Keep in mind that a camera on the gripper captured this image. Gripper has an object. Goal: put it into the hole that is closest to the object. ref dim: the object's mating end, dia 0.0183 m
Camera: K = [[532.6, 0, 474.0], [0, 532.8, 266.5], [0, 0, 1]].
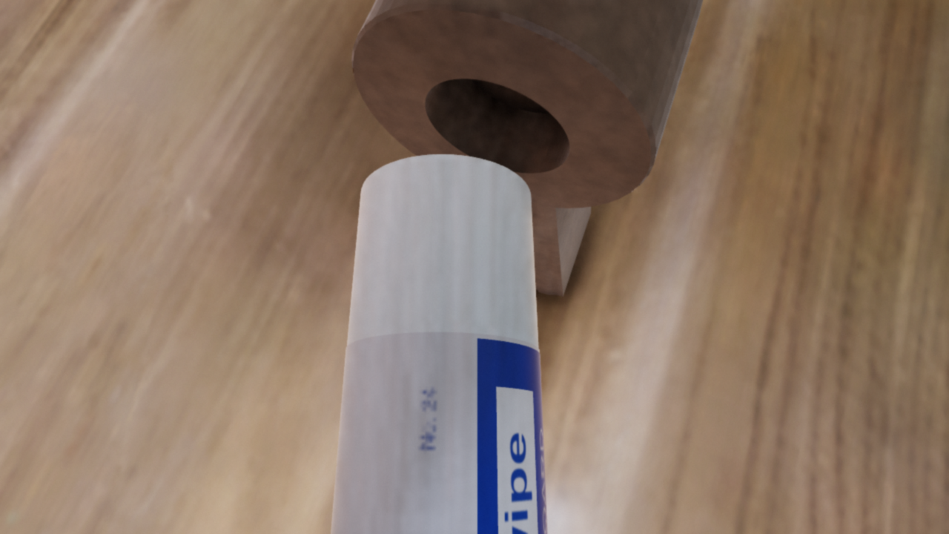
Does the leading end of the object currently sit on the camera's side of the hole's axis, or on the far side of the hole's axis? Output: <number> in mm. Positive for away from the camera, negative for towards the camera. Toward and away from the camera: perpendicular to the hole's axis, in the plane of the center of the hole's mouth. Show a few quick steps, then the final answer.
Leading end at (446, 197), hole at (495, 131)
Gap along the axis ≈ 15.6 mm
Pushed straight in, it lands at (495, 80)
Its miss has a component of 45.8 px towards the camera
Scale that way ≈ 4.36 px/mm
Offset = 45.8 / 4.36 = 10.5 mm
So: -10.5

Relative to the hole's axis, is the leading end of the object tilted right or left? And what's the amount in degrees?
left, 19 degrees

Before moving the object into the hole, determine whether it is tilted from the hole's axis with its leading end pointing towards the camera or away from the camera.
away

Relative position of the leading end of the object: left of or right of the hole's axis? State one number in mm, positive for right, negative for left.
-2.4
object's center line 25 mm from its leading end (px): (441, 441)
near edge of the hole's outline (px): (514, 90)
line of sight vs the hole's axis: 61 degrees
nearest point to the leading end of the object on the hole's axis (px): (454, 233)
